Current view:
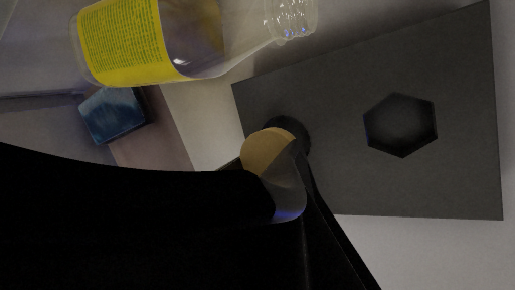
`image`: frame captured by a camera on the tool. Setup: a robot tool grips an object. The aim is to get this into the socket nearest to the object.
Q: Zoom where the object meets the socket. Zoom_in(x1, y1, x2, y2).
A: zoom_in(220, 70, 340, 190)
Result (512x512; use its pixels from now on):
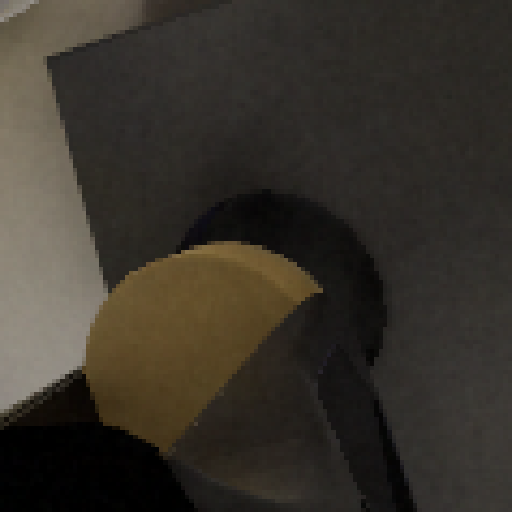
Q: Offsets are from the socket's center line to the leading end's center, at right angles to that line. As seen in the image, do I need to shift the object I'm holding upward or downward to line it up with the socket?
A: upward
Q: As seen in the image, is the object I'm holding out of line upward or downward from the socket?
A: downward
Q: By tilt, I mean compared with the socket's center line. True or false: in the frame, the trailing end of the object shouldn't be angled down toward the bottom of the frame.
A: False
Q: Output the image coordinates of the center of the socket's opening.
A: (271, 306)
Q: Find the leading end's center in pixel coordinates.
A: (231, 359)
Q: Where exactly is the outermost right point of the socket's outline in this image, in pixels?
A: (385, 323)
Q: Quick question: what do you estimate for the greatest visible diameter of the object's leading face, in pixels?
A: 237 px
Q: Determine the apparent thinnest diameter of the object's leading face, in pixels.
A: 219 px
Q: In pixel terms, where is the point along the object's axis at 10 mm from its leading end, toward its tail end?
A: (208, 376)
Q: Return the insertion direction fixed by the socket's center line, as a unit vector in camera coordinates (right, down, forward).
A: [0.47, -0.28, 0.84]
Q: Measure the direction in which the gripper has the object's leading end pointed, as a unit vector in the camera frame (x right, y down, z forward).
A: [0.36, -0.18, 0.91]
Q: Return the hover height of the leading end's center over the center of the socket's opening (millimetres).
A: 12 mm
